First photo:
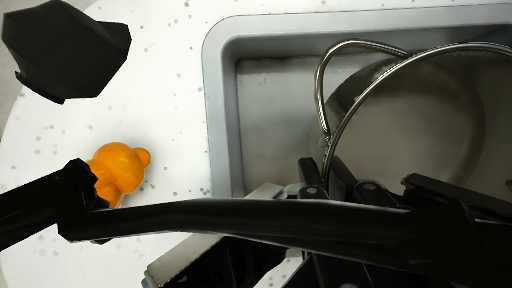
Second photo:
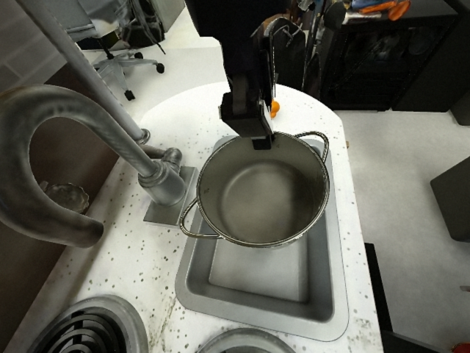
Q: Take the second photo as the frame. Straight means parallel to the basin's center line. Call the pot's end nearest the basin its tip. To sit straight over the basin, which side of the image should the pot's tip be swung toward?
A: Left
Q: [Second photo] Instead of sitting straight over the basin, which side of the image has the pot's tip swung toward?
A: Right
